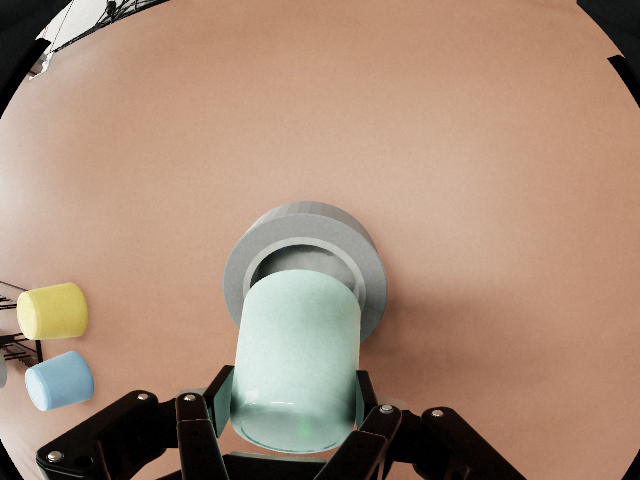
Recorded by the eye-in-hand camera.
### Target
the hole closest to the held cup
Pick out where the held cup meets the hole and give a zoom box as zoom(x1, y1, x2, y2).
zoom(140, 170, 450, 480)
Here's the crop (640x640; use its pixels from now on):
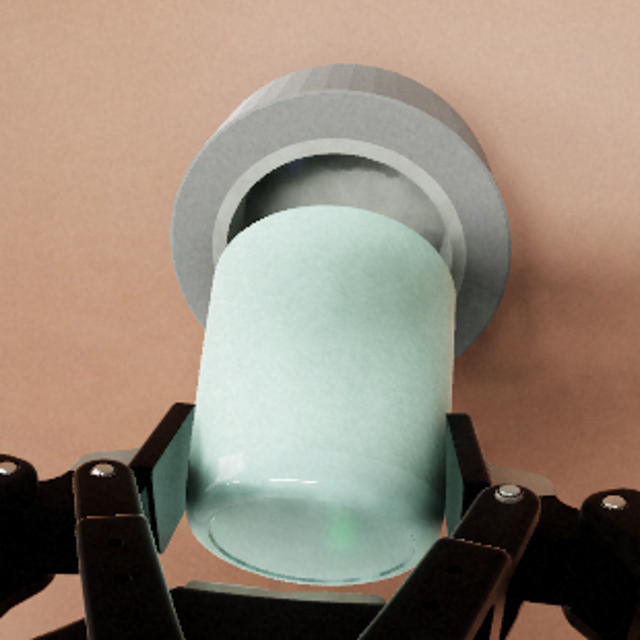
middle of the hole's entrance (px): x=337, y=261
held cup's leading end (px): x=333, y=302
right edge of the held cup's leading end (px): x=452, y=316
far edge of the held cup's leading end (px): x=320, y=376
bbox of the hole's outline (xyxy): [227, 153, 451, 353]
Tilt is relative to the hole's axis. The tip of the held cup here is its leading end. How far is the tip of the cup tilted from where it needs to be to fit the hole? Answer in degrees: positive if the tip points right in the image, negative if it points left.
-2.6°
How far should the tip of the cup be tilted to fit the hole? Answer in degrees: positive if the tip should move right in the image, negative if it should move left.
+2.6°
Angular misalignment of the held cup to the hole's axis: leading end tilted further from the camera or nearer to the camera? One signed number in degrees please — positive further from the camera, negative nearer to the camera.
-13.0
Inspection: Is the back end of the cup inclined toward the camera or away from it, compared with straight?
The back end is inclined 13.0° away from the camera.
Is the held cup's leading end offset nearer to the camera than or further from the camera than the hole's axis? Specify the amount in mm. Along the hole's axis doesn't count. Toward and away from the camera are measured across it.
further, 4.0 mm
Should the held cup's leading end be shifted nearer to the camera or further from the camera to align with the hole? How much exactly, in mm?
nearer, 4.0 mm
